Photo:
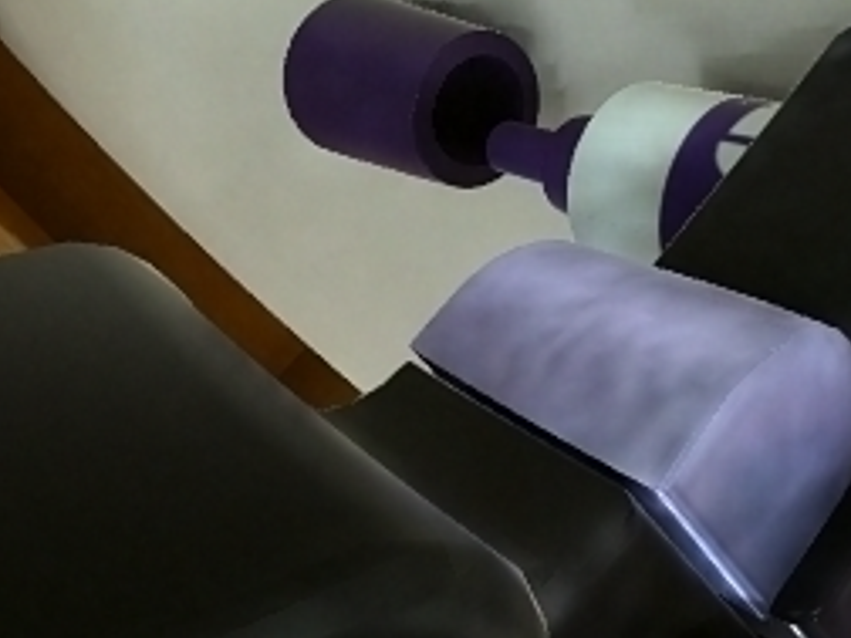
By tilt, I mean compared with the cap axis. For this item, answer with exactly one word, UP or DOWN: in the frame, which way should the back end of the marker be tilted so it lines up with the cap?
DOWN
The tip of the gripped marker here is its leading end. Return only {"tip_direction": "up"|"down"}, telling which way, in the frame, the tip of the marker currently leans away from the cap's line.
{"tip_direction": "down"}
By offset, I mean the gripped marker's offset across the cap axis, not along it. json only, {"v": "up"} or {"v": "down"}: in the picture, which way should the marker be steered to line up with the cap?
{"v": "up"}
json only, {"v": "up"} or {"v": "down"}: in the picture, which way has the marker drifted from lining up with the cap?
{"v": "down"}
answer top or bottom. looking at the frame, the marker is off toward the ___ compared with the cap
bottom
